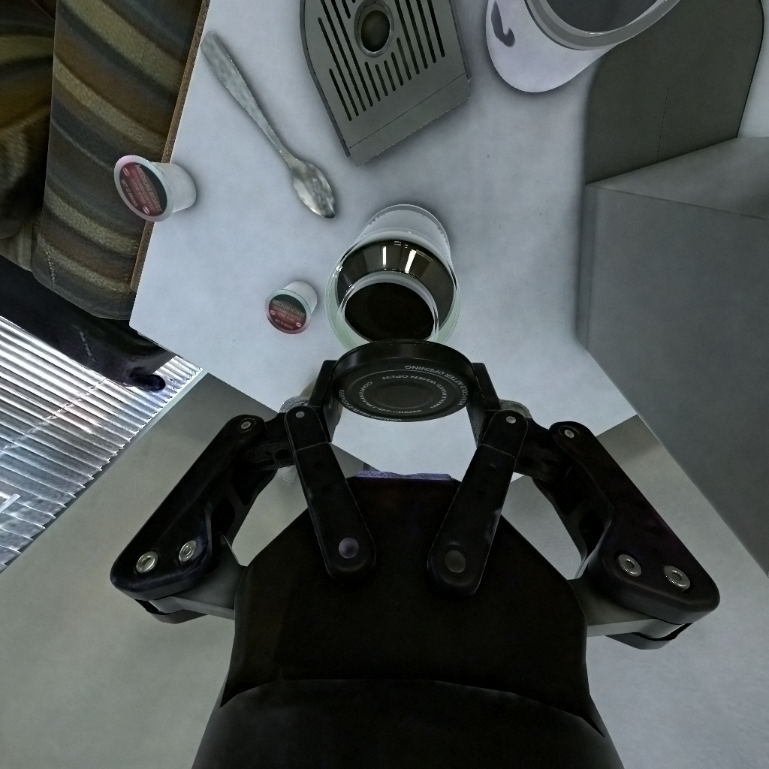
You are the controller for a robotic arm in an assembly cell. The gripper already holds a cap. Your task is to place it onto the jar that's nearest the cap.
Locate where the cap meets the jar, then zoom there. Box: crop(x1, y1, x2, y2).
crop(310, 250, 610, 550)
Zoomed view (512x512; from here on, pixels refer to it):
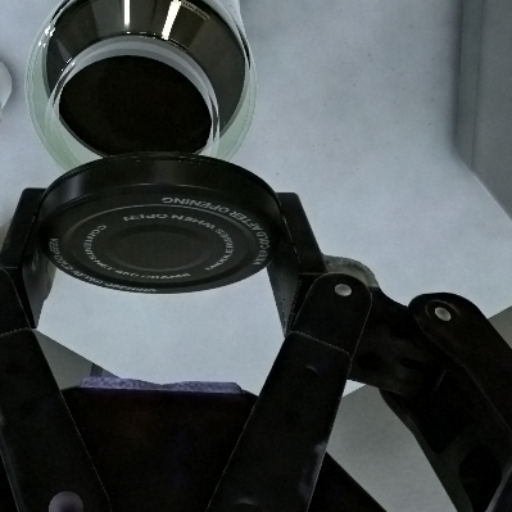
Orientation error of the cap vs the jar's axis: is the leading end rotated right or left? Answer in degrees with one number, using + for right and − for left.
-6
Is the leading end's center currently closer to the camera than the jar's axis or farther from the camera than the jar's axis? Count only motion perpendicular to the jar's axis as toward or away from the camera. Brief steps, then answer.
Leading end at (158, 220), jar at (130, 136)
Gap along the axis ≈ 42.2 mm
Pushed straight on, it lands at (165, 151)
Its miss has a component of 8.9 px farther from the camera
Scale that way ≈ 2.61 px/mm
Offset = 8.9 / 2.61 = 3.4 mm
Final answer: farther
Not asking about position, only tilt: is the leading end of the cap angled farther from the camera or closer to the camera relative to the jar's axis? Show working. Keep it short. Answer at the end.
If it were straight, the cap would be seen about 35° from end-on
It's seen about 62° from end-on
Its tail end leans 62 - 35 = 27° farther from the camera, so its leading end points closer to the camera
Final answer: closer
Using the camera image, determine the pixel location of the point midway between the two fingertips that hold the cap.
(157, 203)
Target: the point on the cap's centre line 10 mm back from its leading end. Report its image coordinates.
(157, 252)
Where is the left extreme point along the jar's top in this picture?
(43, 123)
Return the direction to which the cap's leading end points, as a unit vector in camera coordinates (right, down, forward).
[0.03, -0.89, 0.46]
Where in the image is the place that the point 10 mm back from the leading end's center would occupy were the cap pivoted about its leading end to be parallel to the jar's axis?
(156, 242)
